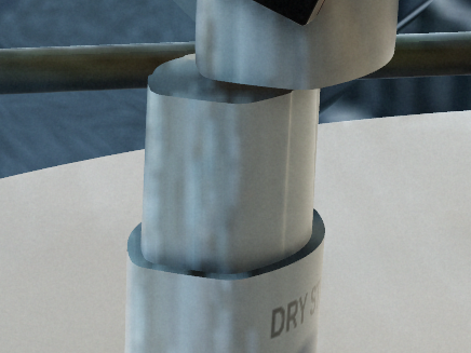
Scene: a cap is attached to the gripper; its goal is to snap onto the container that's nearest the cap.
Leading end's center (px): (296, 53)
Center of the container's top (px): (236, 72)
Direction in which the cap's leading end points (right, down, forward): [-0.02, 0.95, 0.32]
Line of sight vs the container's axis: 77°
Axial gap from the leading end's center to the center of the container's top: 2 mm
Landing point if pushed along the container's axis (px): (295, 67)
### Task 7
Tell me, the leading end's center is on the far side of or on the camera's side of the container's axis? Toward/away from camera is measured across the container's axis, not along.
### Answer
Far side
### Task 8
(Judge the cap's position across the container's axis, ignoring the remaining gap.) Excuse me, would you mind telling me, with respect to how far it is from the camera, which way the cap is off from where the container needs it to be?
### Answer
Too far from the camera
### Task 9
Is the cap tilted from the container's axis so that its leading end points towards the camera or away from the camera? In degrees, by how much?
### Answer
Away, 1°
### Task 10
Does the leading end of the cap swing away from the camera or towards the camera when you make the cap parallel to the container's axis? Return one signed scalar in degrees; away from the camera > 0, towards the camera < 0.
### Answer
-1
